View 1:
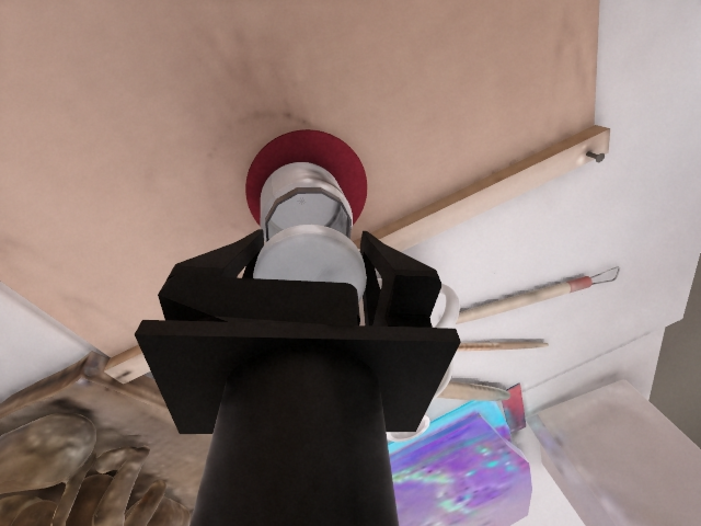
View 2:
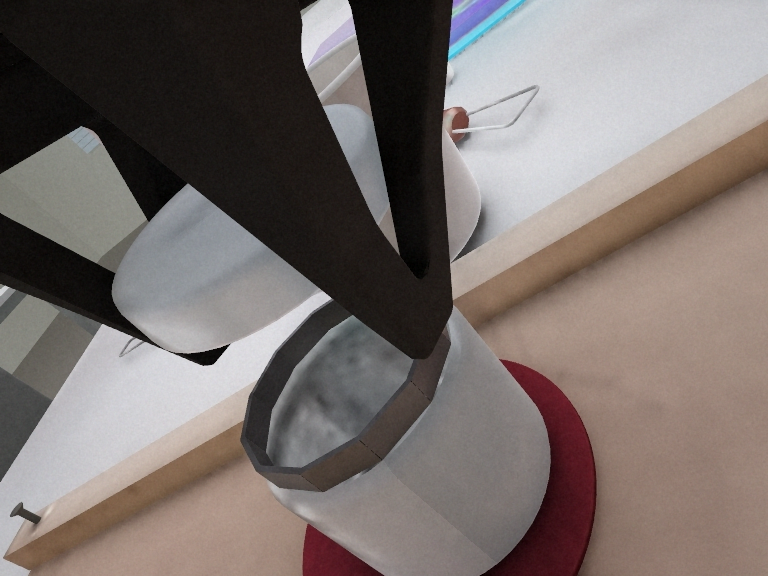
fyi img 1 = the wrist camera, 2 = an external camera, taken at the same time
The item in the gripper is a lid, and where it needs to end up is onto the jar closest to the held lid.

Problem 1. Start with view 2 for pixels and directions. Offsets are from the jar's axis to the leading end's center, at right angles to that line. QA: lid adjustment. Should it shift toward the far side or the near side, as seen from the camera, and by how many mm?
Near side, 4 mm

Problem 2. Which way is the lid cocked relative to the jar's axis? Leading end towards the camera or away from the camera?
Away

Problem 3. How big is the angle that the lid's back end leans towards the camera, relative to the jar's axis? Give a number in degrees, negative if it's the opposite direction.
7.6

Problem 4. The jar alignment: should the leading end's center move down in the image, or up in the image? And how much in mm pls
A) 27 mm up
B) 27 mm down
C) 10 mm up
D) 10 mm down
D

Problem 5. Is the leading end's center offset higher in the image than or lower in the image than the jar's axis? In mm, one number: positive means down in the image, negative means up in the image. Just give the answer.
-10

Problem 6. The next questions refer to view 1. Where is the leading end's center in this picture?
[311, 273]

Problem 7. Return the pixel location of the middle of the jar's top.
[309, 232]

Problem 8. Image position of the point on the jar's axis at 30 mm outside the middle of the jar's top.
[316, 257]

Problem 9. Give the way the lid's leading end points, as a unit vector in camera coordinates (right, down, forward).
[-0.07, -0.52, 0.85]

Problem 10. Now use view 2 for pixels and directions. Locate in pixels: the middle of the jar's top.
[331, 362]

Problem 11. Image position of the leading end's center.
[267, 234]

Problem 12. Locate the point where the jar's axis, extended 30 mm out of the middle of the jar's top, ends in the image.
[235, 273]

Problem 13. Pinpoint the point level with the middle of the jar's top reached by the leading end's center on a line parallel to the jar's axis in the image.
[356, 325]

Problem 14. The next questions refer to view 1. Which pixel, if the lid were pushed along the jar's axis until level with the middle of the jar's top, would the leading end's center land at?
[305, 247]
